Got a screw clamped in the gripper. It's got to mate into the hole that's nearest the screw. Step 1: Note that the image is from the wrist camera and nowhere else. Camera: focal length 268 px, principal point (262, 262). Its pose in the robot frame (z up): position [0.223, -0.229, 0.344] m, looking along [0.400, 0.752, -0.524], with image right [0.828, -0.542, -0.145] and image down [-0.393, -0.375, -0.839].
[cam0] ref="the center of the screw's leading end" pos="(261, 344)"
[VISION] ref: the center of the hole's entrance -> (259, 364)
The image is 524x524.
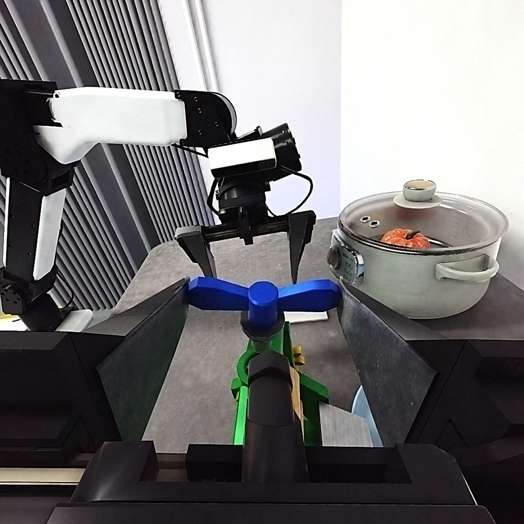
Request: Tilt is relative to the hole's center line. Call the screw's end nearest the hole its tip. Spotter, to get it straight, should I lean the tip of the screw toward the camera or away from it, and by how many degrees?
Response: Toward the camera, 15.8°
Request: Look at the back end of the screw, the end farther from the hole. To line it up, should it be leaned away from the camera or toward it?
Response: Away
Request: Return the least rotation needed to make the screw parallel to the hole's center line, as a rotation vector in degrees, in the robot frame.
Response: [-17, 0, 0]
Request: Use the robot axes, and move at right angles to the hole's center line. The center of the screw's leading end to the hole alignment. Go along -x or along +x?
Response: -x
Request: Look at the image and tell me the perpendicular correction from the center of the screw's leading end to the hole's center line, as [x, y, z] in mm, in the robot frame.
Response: [-4.2, -0.3, 0.0]
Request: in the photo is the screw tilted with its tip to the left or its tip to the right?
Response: left
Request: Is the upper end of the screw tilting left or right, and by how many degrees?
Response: Right, 6.4 degrees
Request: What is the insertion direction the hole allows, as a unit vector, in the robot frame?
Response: [0.00, 0.00, -1.00]
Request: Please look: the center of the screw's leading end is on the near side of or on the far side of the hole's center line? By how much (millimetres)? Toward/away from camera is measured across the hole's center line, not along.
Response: 2.0 mm to the far side
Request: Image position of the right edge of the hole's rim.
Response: (275, 360)
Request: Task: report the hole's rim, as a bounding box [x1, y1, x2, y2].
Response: [244, 351, 275, 378]
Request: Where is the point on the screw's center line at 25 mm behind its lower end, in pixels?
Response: (262, 322)
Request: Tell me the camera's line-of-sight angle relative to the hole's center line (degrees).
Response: 38.1
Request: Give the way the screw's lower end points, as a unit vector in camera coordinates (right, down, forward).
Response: [-0.02, 0.69, 0.72]
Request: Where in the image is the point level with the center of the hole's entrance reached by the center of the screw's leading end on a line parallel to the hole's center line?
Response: (264, 360)
